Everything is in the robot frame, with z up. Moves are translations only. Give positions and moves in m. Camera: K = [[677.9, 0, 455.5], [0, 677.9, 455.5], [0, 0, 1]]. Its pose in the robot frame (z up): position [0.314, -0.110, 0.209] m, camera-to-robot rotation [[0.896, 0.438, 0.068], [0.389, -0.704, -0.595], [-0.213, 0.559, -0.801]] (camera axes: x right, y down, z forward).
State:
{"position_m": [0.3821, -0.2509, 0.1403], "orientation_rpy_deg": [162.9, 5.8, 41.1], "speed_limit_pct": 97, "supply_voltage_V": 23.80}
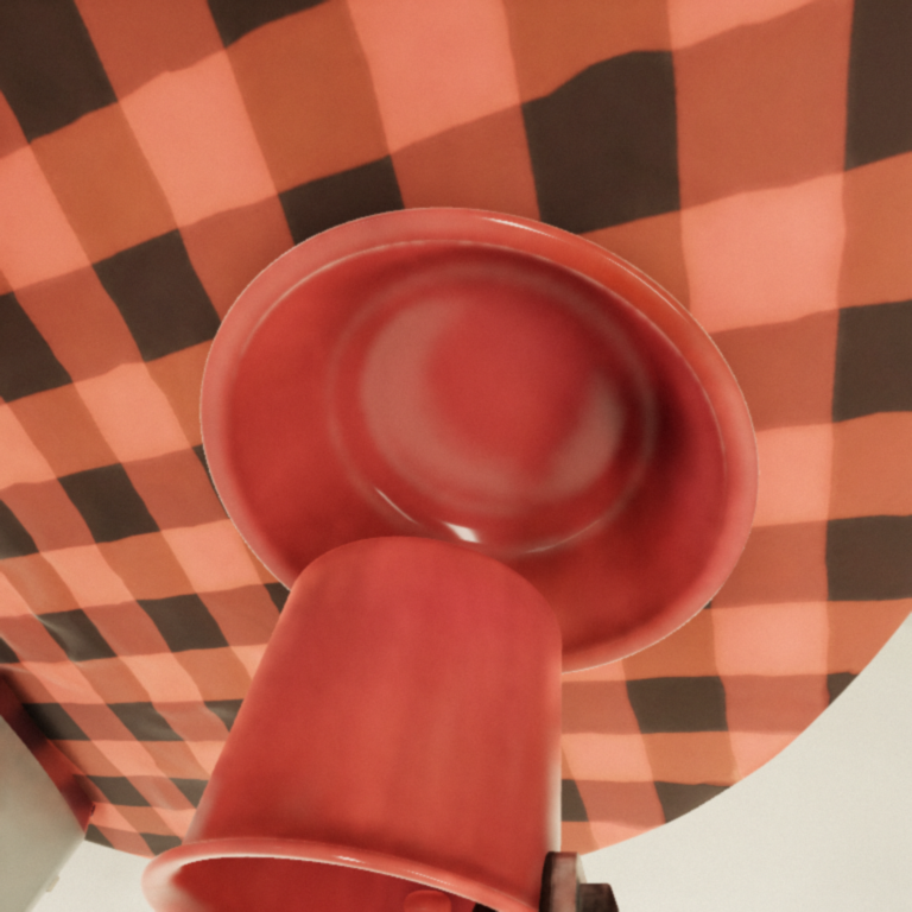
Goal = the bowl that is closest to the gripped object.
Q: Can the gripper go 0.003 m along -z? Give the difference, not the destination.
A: [0.0000, 0.0000, -0.0030]

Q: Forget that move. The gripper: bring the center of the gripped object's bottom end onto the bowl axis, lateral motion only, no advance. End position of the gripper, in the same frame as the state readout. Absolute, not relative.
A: [0.3740, -0.2193, 0.1403]
